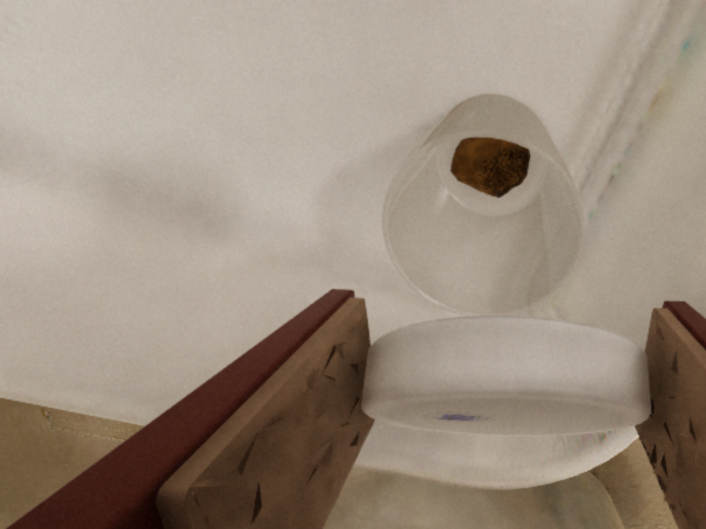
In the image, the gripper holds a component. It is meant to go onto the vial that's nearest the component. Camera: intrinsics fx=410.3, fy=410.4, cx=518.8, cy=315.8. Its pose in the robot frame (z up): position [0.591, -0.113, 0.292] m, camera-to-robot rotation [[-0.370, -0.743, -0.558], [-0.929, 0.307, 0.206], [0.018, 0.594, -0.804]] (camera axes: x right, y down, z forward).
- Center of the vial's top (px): [484, 238]
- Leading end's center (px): [508, 365]
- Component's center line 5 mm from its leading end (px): [507, 395]
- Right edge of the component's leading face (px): [638, 369]
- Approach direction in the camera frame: [-0.02, -0.59, 0.80]
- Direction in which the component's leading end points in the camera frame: [0.02, -0.92, 0.38]
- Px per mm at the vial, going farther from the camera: 4.7
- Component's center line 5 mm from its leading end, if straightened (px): [508, 387]
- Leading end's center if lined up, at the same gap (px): [475, 312]
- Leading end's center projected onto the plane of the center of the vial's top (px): [508, 284]
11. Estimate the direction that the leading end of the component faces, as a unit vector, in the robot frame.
[0.47, -0.22, -0.85]
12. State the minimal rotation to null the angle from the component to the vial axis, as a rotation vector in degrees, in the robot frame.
[13, 28, 0]
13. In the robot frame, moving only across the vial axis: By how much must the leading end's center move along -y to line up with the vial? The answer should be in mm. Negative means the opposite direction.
-0.4
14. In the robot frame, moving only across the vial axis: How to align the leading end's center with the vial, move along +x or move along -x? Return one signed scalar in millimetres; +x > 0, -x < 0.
11.7
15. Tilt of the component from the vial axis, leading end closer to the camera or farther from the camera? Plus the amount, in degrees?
Closer, 31 deg
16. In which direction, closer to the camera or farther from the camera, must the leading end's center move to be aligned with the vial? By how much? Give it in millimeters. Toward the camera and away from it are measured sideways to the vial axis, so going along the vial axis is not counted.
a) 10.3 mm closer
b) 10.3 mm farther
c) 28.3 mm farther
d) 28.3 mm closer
a
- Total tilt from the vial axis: 31 deg
